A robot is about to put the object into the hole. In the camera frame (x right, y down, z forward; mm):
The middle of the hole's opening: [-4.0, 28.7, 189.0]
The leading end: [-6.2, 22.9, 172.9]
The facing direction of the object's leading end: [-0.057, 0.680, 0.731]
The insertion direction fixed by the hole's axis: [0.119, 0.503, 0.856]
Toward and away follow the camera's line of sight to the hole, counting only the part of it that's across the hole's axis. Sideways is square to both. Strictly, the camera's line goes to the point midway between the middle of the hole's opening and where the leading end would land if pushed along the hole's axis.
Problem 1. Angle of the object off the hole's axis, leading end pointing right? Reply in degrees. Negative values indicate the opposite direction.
-14
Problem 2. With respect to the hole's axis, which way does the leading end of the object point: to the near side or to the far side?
near side
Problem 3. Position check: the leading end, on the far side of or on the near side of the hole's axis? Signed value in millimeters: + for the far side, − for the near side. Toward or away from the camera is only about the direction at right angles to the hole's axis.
-2.9
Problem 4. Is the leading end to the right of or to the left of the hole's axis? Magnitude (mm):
1.3 mm left
